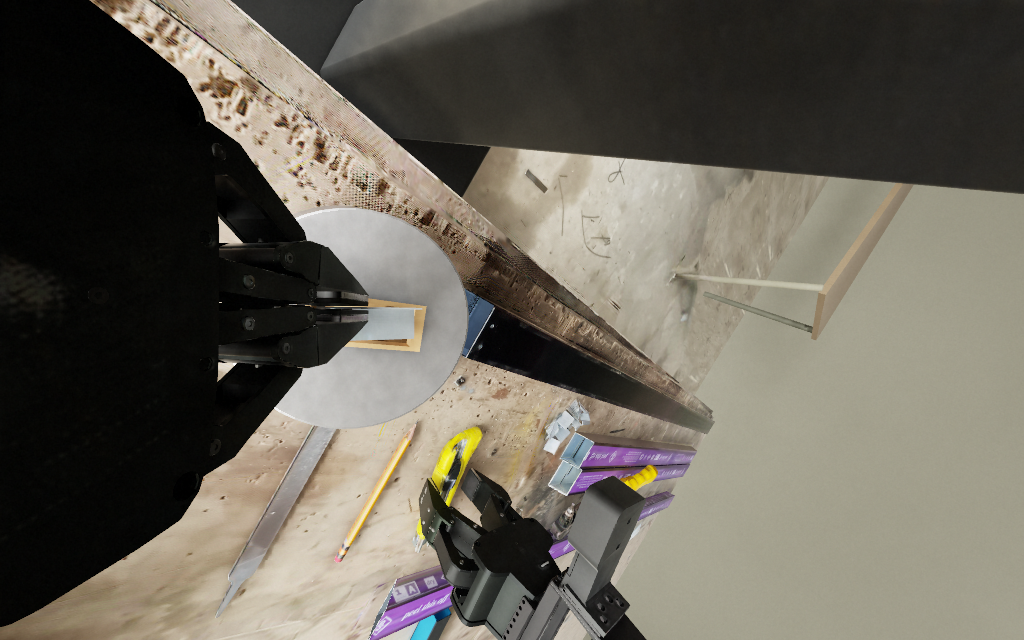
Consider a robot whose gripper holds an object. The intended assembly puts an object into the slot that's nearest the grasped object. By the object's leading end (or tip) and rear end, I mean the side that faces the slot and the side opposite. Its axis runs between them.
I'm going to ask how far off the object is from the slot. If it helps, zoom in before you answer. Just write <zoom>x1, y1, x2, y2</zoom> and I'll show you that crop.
<zoom>230, 160, 470, 400</zoom>
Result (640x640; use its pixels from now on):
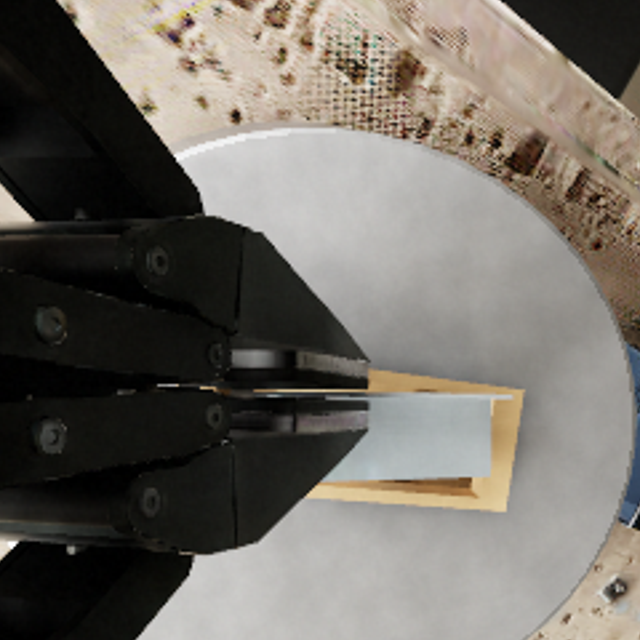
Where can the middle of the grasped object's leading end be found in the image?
(369, 436)
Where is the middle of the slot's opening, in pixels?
(358, 434)
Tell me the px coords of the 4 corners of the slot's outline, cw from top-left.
(219, 362), (494, 398), (479, 497), (204, 476)
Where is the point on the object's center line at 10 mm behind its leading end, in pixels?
(376, 438)
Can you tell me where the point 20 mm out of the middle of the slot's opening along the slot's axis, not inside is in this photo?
(367, 451)
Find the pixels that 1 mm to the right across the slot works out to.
5.3
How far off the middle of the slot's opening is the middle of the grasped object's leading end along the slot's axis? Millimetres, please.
Unclear from nearly end-on: roughly 0 to 19 mm. A look from the side would help.
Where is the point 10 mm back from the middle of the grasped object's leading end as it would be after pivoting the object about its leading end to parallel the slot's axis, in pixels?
(373, 444)
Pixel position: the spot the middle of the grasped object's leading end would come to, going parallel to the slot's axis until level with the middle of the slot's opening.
(364, 428)
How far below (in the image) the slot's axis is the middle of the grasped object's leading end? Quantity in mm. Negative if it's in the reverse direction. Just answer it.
-1
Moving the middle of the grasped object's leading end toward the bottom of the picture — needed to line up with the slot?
Yes
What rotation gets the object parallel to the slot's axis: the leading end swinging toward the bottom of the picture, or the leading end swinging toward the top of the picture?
Up
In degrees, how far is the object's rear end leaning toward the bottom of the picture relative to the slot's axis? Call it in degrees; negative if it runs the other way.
-7
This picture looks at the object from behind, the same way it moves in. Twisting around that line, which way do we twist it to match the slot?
Clockwise.
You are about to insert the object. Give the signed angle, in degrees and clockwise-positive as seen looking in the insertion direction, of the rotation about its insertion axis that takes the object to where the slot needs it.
+7°
